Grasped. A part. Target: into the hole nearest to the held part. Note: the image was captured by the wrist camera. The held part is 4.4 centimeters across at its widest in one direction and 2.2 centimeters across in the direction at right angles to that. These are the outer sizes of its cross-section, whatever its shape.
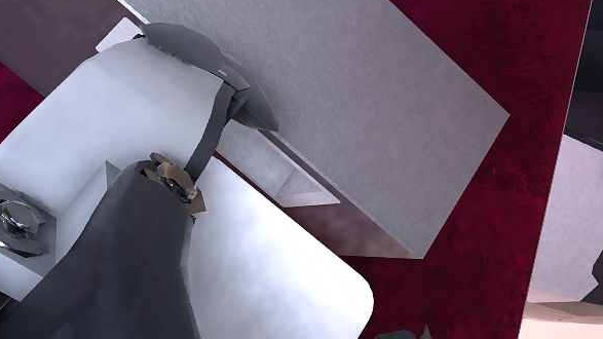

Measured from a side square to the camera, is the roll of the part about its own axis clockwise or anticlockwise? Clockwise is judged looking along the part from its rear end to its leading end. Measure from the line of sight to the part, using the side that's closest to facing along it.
Clockwise
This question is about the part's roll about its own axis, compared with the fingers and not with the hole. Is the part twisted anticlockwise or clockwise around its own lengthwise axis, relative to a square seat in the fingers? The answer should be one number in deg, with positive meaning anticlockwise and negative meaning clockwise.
3
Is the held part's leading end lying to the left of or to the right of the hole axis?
Right
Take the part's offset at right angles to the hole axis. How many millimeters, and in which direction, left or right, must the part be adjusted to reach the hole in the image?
20.3 mm, left
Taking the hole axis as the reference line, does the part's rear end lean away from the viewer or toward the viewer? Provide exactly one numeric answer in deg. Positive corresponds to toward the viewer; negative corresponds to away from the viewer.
1
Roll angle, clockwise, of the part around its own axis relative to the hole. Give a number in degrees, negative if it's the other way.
-3
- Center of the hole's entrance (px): [212, 122]
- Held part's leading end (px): [270, 223]
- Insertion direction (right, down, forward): [0.56, -0.76, 0.33]
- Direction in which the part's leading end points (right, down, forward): [0.56, -0.75, 0.35]
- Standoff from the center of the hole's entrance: 10.5 mm
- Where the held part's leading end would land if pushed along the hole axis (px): [301, 179]
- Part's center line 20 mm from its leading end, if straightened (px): [209, 312]
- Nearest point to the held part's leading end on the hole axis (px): [181, 163]
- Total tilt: 1 degree
